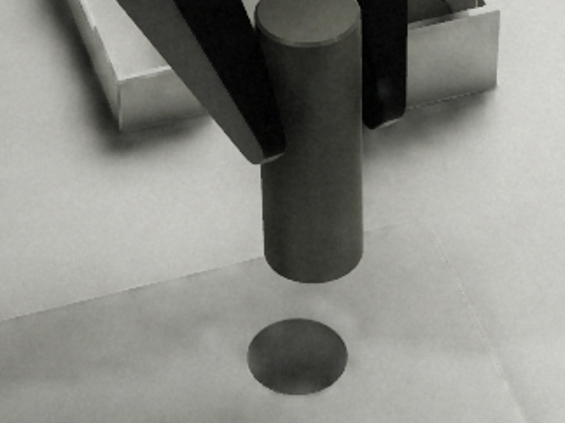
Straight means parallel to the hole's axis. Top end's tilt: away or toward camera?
away

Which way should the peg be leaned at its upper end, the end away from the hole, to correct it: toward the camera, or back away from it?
Toward the camera

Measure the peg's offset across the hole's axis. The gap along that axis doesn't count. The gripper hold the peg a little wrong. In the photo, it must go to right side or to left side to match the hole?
Left side
